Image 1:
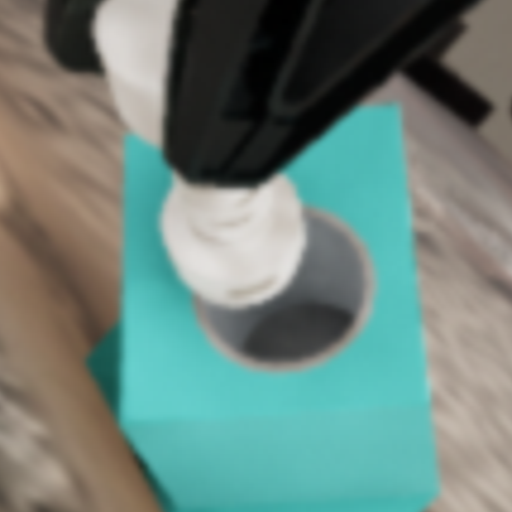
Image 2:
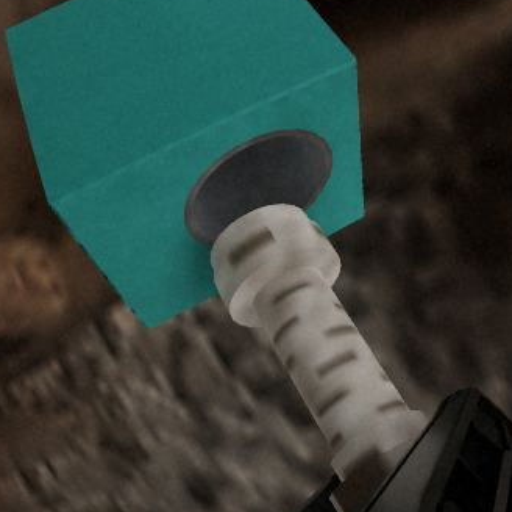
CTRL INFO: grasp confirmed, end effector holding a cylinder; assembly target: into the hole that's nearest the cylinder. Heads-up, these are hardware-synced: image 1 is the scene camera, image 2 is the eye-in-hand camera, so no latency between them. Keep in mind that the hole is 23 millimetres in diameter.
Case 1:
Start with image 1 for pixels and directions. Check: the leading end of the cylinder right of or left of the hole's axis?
left
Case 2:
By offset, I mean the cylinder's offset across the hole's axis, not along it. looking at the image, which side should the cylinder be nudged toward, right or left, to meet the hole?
right
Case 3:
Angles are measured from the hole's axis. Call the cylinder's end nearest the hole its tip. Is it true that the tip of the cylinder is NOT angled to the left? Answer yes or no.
no
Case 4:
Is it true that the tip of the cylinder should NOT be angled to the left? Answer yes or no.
yes
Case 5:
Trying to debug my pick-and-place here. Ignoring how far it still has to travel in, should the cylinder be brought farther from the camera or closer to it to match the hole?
Closer
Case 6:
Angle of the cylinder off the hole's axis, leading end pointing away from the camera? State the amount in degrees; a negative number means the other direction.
-1
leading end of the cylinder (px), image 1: (239, 252)
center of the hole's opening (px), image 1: (282, 285)
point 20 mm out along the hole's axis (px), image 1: (261, 217)
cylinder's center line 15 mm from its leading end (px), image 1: (226, 197)
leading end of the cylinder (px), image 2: (258, 240)
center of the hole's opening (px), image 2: (260, 192)
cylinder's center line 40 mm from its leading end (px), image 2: (391, 461)
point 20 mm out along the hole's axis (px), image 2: (323, 293)
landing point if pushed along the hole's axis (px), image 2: (247, 219)
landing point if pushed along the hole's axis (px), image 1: (244, 266)
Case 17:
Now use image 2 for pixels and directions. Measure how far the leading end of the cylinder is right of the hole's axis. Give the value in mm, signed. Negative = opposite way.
-4.1
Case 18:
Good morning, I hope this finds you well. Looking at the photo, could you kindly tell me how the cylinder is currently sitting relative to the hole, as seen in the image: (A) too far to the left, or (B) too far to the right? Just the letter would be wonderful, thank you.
A
